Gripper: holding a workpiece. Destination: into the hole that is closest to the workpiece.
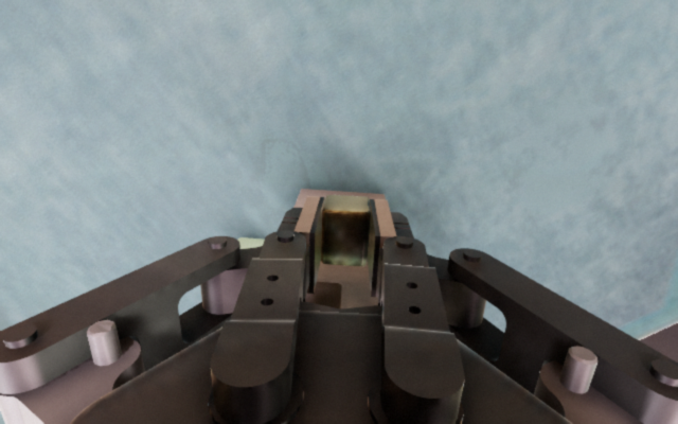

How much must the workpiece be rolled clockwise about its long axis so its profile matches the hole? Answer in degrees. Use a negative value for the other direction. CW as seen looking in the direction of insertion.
-1

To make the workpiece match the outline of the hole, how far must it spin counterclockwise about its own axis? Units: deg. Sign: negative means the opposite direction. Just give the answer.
1

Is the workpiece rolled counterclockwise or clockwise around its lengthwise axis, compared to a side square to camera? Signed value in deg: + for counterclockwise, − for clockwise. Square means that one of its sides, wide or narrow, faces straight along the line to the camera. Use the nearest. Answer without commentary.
-1

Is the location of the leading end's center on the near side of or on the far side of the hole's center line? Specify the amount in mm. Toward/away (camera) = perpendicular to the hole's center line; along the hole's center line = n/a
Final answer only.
far side, 4 mm

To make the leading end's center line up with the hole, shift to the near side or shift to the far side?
near side

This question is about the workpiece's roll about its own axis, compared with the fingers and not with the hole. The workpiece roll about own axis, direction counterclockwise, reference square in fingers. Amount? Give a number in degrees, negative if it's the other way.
-1

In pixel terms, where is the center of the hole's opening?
(315, 295)

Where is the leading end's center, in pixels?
(344, 255)

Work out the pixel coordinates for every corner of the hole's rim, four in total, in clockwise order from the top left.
(293, 280), (342, 283), (340, 312), (286, 308)

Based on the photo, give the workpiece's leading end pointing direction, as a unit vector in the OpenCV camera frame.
[-0.04, 0.92, 0.38]

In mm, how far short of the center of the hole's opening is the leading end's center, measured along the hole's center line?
17 mm

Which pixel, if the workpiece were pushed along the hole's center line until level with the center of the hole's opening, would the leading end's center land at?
(341, 291)

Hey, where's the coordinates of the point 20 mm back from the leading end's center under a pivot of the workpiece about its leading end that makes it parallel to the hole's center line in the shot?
(347, 209)
